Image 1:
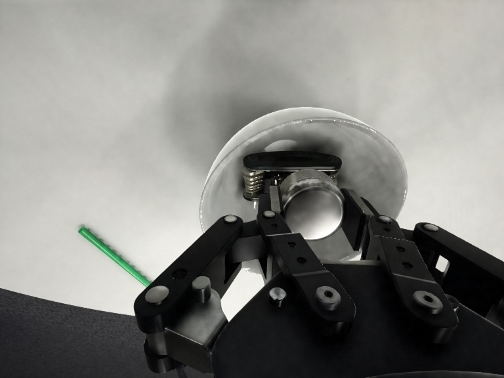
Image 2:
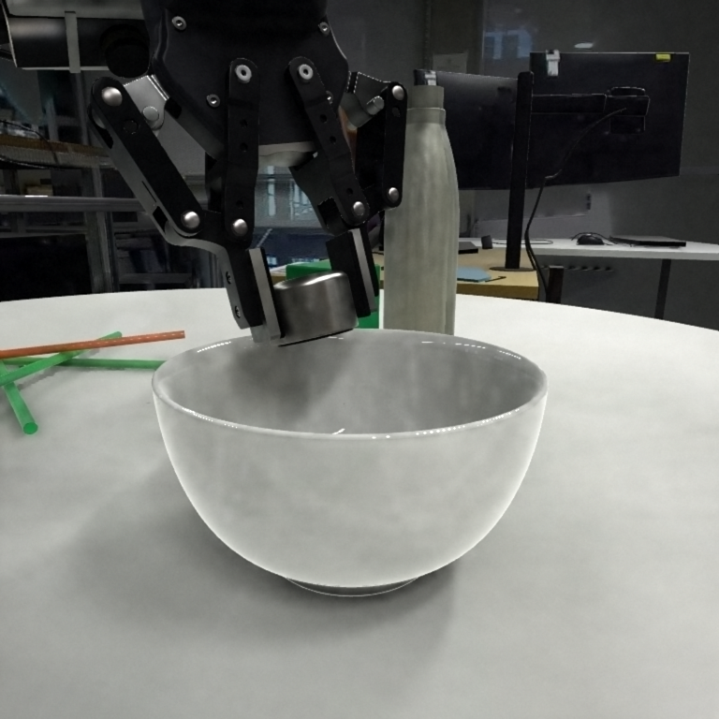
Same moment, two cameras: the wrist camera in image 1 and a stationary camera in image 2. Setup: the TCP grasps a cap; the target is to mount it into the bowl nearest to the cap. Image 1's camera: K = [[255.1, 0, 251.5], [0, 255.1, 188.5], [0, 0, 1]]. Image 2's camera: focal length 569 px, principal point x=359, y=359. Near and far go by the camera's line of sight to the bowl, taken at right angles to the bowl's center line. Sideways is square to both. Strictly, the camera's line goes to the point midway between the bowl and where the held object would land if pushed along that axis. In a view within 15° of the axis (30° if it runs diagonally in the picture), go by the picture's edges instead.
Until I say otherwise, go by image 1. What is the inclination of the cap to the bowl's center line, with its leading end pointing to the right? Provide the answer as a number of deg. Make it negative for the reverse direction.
+1
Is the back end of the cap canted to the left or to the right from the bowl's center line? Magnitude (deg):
1 degree left
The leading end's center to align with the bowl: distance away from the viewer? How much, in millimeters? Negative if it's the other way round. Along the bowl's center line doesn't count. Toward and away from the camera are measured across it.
+24.0
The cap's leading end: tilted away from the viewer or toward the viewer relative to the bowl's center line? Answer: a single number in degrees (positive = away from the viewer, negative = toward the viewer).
+16
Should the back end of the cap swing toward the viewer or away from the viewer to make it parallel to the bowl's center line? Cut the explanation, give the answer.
away
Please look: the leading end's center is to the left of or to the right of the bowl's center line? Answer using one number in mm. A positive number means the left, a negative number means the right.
-6.7
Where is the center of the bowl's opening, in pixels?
x=303, y=215
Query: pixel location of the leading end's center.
x=306, y=196
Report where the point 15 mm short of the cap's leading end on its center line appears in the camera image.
x=310, y=206
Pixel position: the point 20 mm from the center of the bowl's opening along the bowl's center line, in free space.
x=310, y=235
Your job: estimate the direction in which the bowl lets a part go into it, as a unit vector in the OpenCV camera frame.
[-0.08, -0.61, 0.79]
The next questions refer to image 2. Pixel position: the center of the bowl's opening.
x=350, y=366
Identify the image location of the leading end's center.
x=315, y=338
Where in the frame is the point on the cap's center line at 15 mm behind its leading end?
x=307, y=304
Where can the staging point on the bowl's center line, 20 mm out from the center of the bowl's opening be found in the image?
x=350, y=317
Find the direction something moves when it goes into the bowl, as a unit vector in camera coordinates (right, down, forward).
[-0.01, 0.97, 0.26]
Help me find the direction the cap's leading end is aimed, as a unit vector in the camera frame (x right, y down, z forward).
[0.22, 0.97, 0.10]
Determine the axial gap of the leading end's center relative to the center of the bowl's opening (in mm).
7.2
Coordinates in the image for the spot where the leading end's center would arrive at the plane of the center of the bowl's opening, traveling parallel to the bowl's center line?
x=315, y=354
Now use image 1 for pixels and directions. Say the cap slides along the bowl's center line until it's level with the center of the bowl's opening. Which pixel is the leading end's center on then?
x=303, y=189
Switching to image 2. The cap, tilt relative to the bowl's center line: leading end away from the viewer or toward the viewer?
toward
